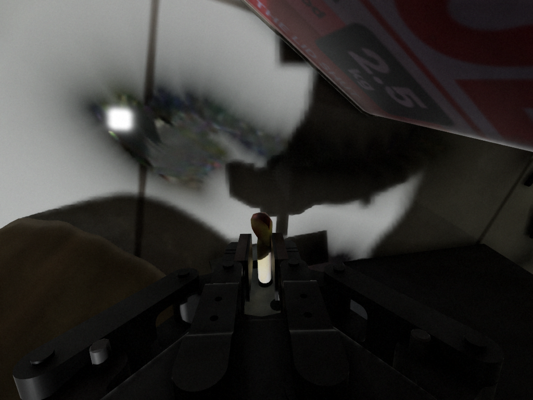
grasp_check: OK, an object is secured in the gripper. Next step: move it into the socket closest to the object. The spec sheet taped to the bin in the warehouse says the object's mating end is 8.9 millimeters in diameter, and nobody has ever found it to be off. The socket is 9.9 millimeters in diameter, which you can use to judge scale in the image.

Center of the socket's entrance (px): (265, 282)
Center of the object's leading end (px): (264, 278)
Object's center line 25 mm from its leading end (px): (264, 252)
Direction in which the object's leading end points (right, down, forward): [0.02, 0.82, 0.58]
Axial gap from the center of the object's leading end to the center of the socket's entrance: 2.4 mm
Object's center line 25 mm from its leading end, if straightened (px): (259, 248)
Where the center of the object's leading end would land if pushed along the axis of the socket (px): (265, 281)
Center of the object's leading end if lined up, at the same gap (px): (265, 279)
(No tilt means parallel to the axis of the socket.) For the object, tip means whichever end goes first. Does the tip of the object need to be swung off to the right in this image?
Yes.
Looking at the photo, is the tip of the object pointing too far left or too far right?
It's pointing too far left.
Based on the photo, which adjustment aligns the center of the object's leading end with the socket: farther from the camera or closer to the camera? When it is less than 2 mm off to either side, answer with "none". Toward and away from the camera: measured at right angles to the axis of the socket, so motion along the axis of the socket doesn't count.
none
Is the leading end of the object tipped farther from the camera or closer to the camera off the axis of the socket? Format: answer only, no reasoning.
Farther
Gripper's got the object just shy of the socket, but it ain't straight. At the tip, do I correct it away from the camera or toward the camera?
Toward
